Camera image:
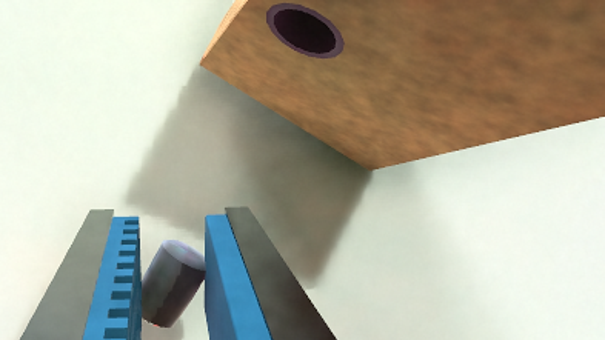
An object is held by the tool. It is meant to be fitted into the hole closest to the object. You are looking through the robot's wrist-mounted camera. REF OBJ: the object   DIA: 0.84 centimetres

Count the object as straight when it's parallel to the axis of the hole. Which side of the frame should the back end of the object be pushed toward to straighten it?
Right
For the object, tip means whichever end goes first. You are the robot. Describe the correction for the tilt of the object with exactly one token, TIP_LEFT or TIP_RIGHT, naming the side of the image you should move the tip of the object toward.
TIP_LEFT
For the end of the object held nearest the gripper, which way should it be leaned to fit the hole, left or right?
right
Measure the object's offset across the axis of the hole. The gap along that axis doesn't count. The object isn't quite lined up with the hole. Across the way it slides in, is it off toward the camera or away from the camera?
away
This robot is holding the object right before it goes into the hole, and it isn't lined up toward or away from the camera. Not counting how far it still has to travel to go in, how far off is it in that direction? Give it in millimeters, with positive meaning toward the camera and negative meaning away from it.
-6 mm
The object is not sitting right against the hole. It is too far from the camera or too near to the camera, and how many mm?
Too far from the camera, by 6 mm.
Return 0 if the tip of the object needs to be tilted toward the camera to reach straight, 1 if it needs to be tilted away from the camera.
1
